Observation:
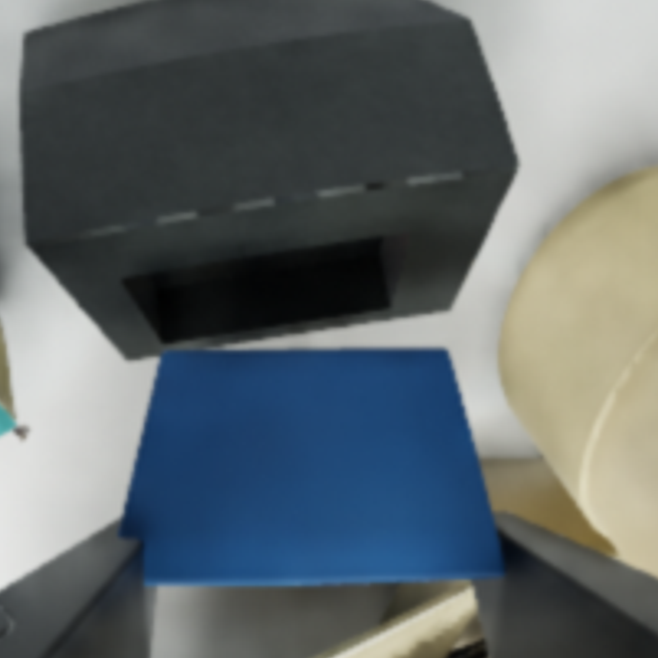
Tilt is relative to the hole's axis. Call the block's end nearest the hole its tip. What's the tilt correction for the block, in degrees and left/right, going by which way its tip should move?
8° left
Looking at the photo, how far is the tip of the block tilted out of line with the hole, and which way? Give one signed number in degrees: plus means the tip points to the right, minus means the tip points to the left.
8°
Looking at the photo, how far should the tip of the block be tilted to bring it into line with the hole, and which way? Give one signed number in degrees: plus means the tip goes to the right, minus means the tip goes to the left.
-8°
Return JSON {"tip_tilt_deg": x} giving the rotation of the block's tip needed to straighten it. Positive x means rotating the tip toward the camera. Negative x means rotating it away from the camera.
{"tip_tilt_deg": -4}
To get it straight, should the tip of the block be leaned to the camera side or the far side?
Lean it 4° to the far side.
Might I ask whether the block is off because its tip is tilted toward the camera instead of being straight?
Yes
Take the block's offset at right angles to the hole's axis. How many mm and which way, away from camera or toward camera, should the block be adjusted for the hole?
11 mm away from the camera.
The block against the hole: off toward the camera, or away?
toward the camera
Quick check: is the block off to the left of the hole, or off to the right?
It's off to the right.
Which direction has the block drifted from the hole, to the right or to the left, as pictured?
It has drifted to the right.
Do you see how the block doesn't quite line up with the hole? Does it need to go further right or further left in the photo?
It needs to go further left.
